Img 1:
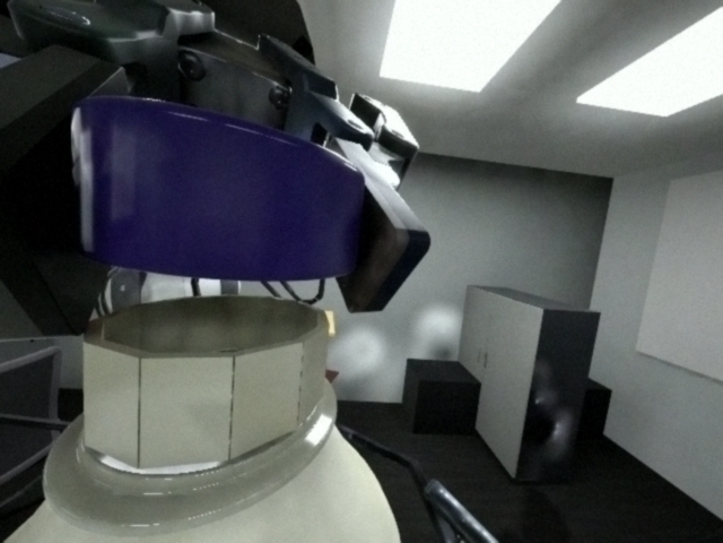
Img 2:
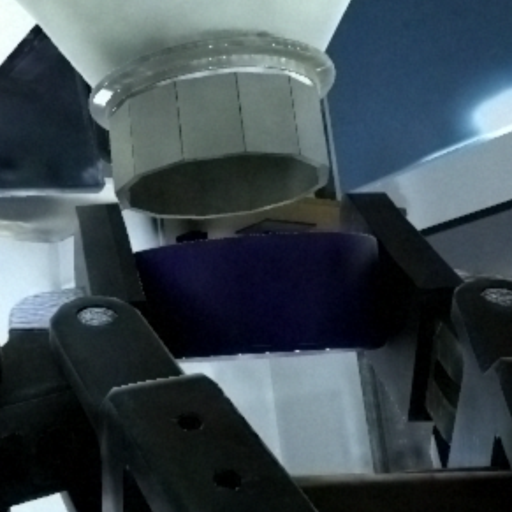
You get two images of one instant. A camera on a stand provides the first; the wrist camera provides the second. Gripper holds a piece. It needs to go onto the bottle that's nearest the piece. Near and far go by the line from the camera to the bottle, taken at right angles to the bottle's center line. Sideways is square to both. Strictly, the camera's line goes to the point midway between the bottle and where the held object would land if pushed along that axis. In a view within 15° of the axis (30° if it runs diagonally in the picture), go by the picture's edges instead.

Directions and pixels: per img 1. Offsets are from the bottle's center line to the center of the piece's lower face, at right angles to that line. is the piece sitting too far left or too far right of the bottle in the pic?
too far right
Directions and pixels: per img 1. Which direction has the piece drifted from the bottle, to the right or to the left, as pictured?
It has drifted to the right.
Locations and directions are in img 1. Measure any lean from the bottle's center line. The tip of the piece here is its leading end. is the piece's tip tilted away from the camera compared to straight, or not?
yes
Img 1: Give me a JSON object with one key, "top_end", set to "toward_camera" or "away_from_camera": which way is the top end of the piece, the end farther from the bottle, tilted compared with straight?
{"top_end": "toward_camera"}
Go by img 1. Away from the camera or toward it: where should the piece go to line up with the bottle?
Toward it
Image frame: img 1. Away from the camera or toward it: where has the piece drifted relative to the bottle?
Away from it
